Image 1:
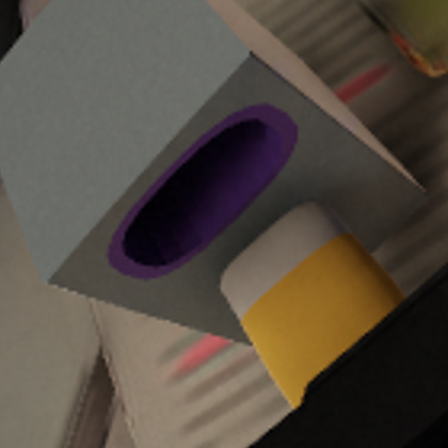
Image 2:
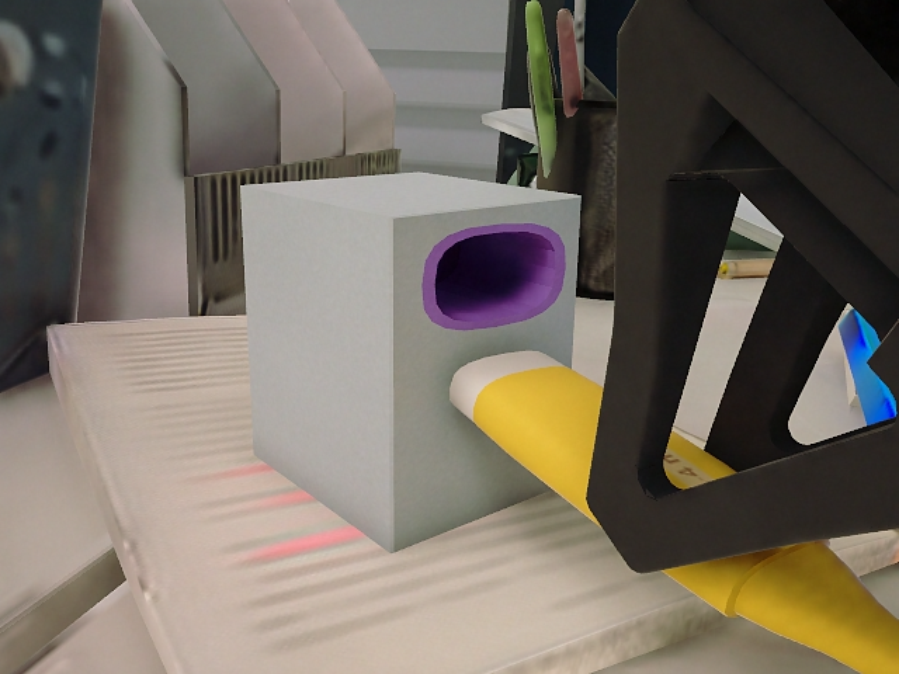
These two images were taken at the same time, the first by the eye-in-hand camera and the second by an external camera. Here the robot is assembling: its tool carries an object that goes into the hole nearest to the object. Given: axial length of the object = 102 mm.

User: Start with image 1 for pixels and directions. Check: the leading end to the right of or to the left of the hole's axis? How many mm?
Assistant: 5.3 mm right
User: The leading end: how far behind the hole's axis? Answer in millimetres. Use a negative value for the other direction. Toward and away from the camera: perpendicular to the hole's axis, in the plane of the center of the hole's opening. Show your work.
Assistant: Image 1: leading end at (270, 241), hole at (202, 196)
Image 2: leading end at (496, 375), hole at (498, 276)
Let g be the gap along the axis, d the offset away from image 1's camera, and s the offset to the right in image 1
s ≈ 5.3 mm
In image 1 it looks 13.7 mm out along the axis: 0.76 g + 0.65 d - 0.02 s = 13.7
In image 2 it looks 19.6 mm across the axis (down is positive): 1.0 d + 0.01 s = 19.6
Solving: g = 1.4 mm, d = 19.5 mm
So: +19.5
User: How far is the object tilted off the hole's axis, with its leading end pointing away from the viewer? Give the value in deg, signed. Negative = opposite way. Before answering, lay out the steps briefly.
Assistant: Leading end at (270, 241)
20 mm back along its center line: (331, 326)
If it were straight, that would be at (327, 319)
The difference has a component of 10.4 px away from the viewer
At about 2.68 px/mm, that's 10.4 / 2.68 = 3.9 mm
Its tail end leans asin(3.9 / 20) = 11° that way, so its leading end points toward the viewer
So: -11
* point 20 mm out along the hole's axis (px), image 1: (259, 281)
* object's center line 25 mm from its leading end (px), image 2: (580, 435)
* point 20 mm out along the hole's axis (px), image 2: (574, 295)
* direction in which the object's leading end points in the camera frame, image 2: [-0.58, -0.40, 0.71]
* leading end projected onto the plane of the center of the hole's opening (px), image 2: (491, 374)
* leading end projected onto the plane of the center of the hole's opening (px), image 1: (267, 235)
